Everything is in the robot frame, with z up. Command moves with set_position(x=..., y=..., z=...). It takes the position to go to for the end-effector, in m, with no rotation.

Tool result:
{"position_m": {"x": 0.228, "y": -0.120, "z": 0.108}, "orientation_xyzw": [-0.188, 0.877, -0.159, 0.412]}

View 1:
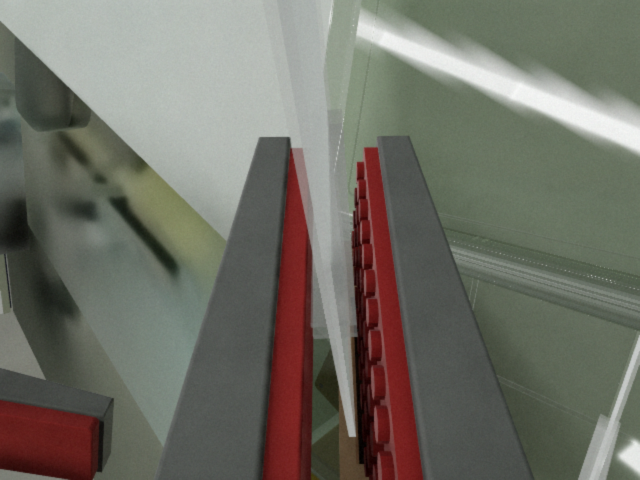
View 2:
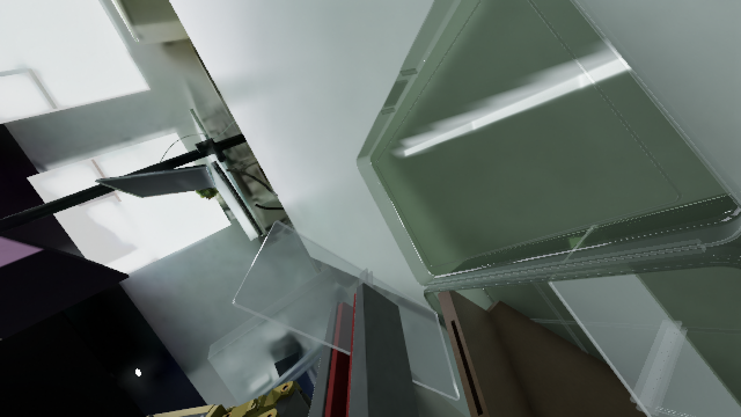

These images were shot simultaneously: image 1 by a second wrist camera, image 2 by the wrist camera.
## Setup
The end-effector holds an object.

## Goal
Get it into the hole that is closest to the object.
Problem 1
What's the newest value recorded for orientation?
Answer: [-0.188, 0.877, -0.159, 0.412]
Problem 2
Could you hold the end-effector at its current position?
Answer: set_position(x=0.228, y=-0.120, z=0.108)
